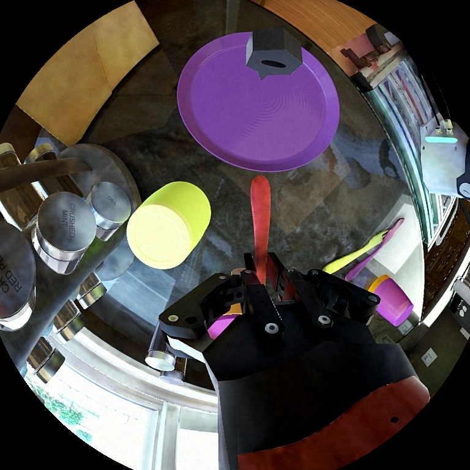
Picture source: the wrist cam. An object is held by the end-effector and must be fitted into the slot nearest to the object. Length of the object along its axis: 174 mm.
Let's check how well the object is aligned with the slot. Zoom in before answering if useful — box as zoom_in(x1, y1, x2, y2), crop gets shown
zoom_in(130, 20, 380, 270)
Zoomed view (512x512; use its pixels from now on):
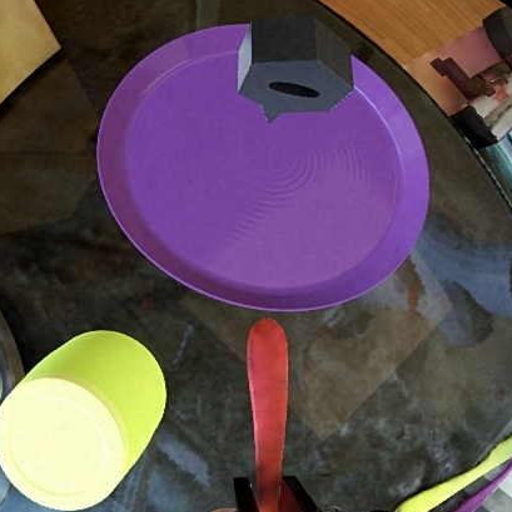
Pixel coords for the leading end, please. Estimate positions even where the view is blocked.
(267, 318)
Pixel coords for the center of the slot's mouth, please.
(294, 89)
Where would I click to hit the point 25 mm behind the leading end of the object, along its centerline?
(267, 373)
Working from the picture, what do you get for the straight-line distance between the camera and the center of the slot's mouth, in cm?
19.9 cm
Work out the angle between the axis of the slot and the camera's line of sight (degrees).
55
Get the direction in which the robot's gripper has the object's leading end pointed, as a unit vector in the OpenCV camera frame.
[0.00, -0.98, -0.19]
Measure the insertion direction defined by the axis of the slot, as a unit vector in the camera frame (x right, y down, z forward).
[0.03, -0.93, -0.37]
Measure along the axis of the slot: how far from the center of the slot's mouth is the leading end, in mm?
117.8 mm
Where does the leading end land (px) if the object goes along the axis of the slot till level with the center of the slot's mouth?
(273, 88)
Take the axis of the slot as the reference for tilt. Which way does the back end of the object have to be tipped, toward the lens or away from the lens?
Away from the lens
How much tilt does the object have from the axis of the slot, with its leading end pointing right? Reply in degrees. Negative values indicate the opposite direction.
-4
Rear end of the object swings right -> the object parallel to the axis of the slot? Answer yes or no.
no
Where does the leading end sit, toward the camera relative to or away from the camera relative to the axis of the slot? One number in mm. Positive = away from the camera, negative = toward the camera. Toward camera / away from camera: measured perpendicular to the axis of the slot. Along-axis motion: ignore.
0.1
